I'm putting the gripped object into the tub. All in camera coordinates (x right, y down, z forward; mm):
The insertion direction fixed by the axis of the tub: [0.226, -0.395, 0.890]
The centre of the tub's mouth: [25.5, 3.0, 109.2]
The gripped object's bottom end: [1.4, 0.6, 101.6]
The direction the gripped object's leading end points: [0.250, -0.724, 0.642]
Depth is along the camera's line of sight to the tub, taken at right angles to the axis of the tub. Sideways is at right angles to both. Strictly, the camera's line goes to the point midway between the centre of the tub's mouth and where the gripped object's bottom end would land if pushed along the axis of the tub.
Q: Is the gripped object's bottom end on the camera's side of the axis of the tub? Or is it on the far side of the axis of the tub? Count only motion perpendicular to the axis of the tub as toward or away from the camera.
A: Camera's side
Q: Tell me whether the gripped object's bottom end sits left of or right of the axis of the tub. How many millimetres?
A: 22.8 mm left
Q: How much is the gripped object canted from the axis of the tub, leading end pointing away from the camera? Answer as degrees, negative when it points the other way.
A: -24
